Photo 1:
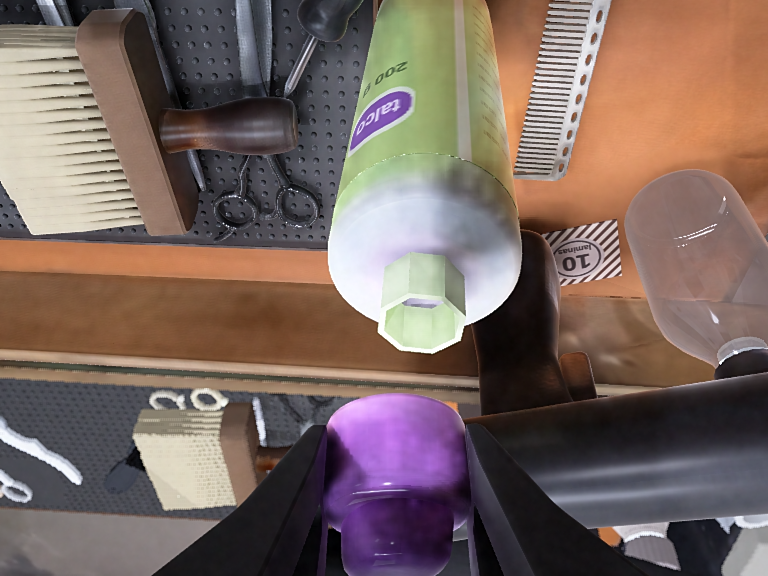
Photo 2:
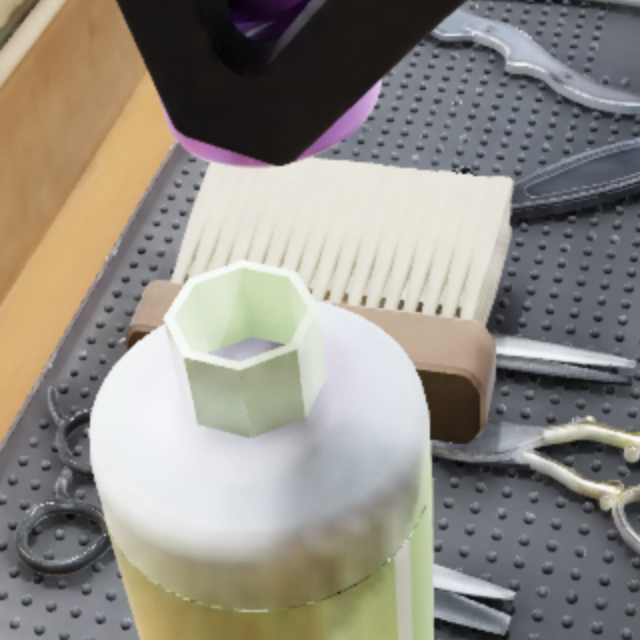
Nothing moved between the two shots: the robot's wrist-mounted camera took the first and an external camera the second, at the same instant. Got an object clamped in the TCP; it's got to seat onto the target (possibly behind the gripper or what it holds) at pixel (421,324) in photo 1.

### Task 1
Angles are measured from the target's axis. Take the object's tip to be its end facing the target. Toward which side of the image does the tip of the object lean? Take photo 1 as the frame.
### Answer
Left

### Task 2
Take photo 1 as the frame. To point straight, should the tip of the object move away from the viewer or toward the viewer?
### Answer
away

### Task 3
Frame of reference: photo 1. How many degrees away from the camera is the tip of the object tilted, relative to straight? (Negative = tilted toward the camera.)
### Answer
-4°

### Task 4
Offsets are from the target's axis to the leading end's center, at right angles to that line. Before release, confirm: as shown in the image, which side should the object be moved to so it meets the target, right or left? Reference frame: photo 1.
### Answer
Right

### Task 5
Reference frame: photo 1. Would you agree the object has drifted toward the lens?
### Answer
Yes

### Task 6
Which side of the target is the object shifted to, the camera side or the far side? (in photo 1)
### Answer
The camera side, 6.8 mm.

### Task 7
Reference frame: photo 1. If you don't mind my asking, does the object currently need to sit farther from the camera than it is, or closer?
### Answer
farther
